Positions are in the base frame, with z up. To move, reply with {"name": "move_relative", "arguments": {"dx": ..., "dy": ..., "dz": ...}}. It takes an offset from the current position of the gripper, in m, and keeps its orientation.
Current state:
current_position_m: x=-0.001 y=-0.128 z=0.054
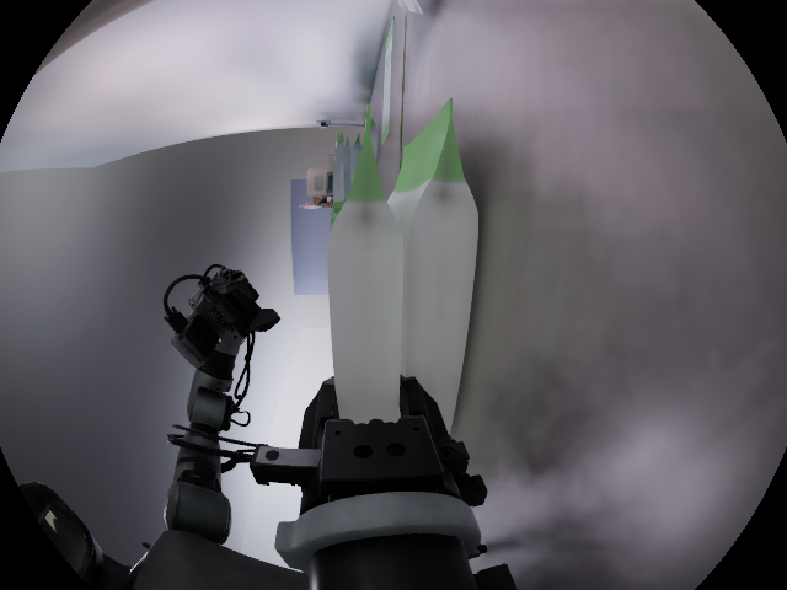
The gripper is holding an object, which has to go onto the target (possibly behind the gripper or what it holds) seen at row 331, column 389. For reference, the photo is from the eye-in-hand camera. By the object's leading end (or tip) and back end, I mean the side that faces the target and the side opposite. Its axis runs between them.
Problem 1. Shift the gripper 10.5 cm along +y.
{"name": "move_relative", "arguments": {"dx": 0.000, "dy": 0.105, "dz": 0.000}}
